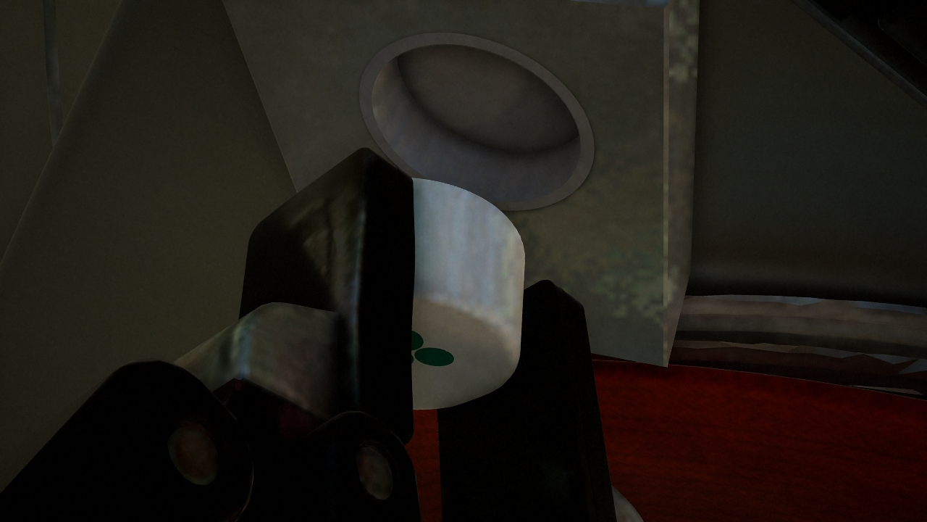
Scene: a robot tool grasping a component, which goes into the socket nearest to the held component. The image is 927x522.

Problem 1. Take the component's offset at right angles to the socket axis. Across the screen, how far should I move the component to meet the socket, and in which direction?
1 mm to the right
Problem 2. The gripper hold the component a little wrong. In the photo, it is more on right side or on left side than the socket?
Left side
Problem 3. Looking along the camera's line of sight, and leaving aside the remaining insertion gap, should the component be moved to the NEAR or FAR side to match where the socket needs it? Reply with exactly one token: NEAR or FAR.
NEAR
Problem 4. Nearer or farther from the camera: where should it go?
nearer
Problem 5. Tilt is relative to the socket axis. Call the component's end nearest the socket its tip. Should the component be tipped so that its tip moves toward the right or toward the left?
Its tip should move toward the right.
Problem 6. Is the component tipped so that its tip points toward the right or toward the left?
Its tip points toward the left.
